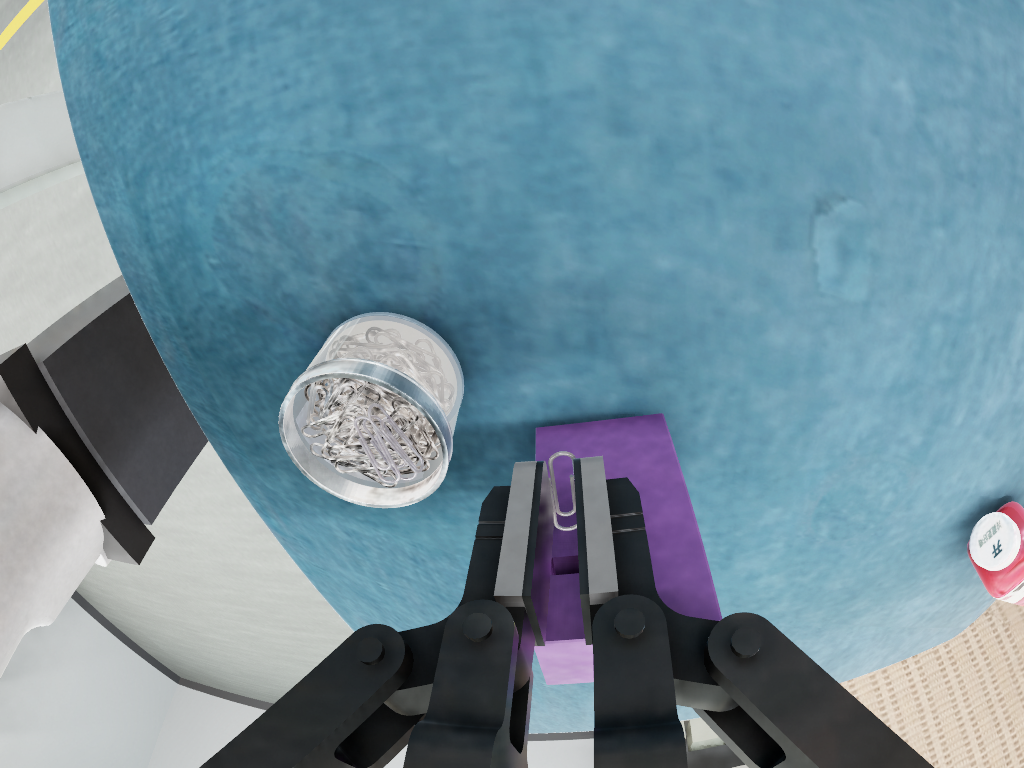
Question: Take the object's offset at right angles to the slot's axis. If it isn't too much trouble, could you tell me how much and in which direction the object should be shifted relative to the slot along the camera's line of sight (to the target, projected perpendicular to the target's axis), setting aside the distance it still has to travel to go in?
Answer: 0.6 mm toward the camera

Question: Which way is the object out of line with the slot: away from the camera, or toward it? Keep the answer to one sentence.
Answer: It is out of line away from the camera.

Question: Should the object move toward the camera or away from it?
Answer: toward

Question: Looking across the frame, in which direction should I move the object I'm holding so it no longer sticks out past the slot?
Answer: To the left.

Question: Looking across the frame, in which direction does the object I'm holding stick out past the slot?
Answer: To the right.

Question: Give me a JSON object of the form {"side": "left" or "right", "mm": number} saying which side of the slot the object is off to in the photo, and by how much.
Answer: {"side": "right", "mm": 0.6}
